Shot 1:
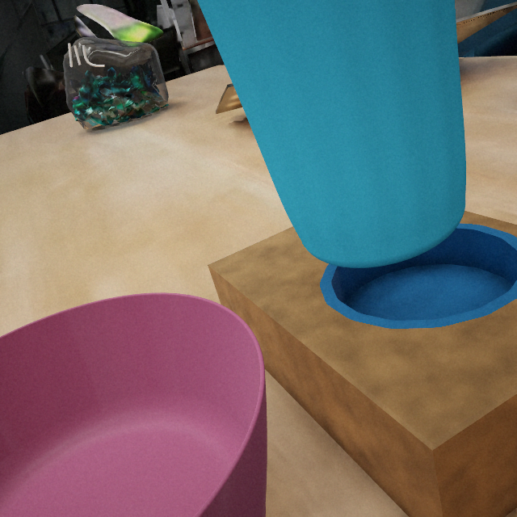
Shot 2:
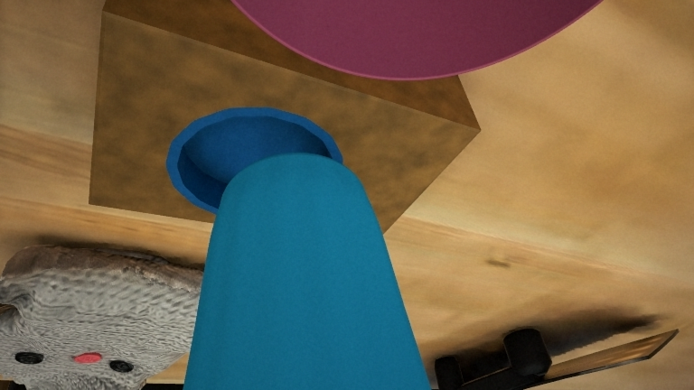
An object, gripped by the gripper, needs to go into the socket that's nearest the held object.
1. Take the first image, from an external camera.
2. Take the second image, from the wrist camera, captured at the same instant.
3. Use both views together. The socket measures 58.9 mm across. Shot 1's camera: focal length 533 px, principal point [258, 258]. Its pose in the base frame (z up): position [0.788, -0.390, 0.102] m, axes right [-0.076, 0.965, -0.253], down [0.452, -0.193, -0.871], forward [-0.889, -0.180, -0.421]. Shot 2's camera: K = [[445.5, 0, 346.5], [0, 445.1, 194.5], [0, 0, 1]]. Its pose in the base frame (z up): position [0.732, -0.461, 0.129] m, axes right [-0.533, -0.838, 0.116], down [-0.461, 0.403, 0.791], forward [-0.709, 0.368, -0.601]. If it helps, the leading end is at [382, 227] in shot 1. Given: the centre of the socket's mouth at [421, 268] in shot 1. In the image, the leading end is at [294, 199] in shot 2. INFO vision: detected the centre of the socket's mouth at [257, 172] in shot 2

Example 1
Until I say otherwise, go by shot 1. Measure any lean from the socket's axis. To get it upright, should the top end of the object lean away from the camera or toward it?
away

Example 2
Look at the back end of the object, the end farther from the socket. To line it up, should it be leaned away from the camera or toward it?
Away

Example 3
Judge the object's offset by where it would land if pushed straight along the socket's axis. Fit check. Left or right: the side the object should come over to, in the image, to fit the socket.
Right

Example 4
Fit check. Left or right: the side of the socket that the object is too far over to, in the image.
Left

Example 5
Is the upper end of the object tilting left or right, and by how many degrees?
Left, 3 degrees

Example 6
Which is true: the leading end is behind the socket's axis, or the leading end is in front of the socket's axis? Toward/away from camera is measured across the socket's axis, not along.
Behind

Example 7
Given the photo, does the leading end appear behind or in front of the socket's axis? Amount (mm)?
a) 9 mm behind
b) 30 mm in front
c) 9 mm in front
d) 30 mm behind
a
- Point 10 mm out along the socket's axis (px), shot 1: [417, 241]
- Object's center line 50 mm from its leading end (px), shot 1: [346, 82]
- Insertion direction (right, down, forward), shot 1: [0.25, 0.87, 0.42]
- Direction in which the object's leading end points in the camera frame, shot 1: [0.32, 0.83, 0.47]
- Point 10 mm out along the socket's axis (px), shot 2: [257, 192]
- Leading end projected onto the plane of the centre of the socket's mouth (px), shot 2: [293, 174]
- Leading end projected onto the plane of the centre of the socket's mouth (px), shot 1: [387, 259]

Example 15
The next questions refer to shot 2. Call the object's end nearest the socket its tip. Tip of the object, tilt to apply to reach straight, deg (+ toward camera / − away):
5°

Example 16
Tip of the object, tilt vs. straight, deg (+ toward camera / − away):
-5°

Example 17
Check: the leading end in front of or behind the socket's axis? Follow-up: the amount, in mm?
Behind, 2 mm

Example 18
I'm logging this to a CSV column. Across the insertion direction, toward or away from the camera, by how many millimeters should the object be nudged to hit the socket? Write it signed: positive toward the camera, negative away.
2
